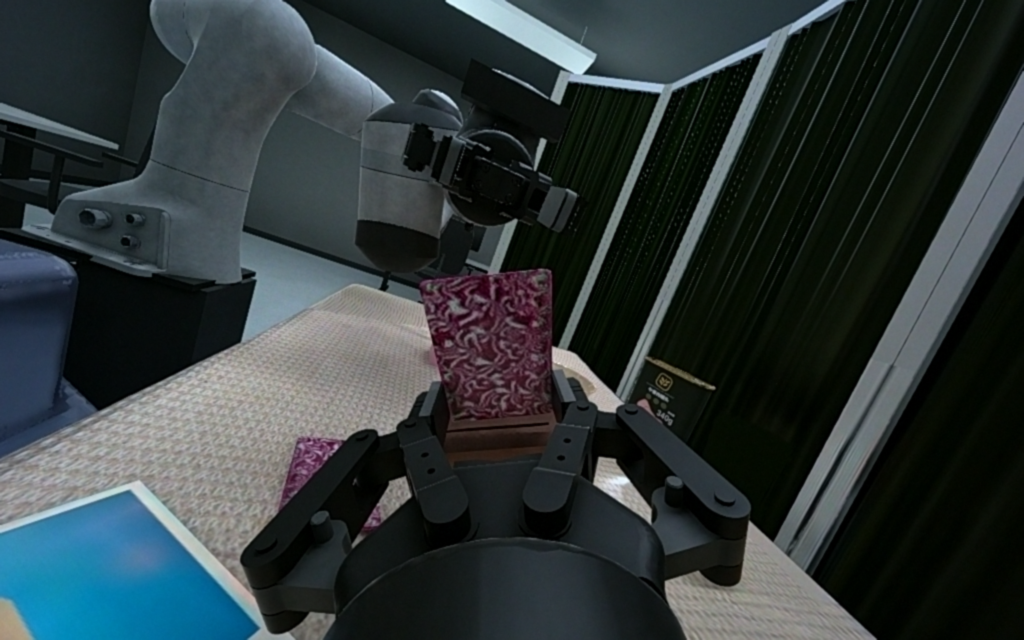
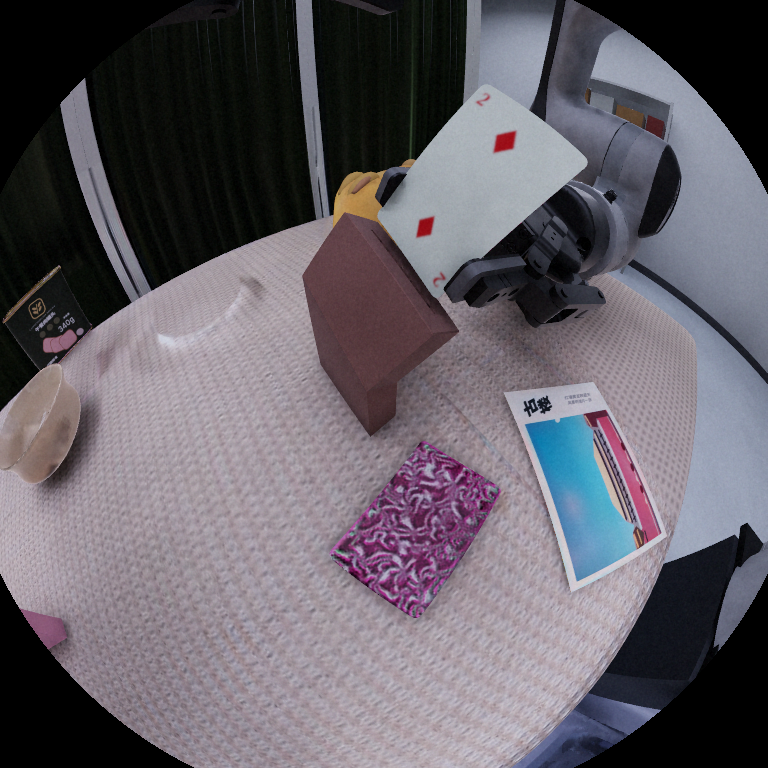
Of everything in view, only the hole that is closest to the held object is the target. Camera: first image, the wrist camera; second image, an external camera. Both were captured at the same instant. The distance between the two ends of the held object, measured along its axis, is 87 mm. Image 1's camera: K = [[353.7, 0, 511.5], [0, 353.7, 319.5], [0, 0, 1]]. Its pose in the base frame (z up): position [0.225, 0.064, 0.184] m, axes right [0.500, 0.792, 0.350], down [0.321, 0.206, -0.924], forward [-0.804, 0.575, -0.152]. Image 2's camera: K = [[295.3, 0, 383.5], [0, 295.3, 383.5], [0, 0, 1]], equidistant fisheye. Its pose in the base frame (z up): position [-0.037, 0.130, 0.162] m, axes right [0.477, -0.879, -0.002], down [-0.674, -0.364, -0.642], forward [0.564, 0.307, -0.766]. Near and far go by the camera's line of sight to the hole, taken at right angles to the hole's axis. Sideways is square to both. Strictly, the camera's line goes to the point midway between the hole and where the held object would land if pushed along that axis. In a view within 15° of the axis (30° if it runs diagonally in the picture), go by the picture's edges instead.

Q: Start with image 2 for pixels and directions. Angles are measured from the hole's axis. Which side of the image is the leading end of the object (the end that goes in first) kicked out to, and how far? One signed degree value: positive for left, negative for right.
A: -2°
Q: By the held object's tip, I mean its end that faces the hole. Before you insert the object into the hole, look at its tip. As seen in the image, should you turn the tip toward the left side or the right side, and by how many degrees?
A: The left side, 2 degrees
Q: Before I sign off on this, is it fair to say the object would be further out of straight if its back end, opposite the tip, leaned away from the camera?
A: No
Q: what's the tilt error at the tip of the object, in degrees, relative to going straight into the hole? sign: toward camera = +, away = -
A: -8°
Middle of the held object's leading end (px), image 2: [403, 253]
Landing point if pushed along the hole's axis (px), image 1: [502, 424]
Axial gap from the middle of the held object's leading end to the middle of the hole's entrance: 6 mm
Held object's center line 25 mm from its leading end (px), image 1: [498, 383]
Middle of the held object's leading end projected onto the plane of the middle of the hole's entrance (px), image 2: [395, 262]
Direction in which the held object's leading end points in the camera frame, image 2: [-0.53, 0.43, 0.74]
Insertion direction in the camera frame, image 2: [-0.60, 0.49, 0.63]
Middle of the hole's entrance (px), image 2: [400, 267]
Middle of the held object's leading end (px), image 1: [502, 417]
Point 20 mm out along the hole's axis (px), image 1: [496, 405]
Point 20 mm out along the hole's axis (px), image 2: [428, 238]
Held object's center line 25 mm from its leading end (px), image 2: [436, 216]
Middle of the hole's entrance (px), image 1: [497, 427]
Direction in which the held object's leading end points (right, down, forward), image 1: [0.07, 0.84, 0.53]
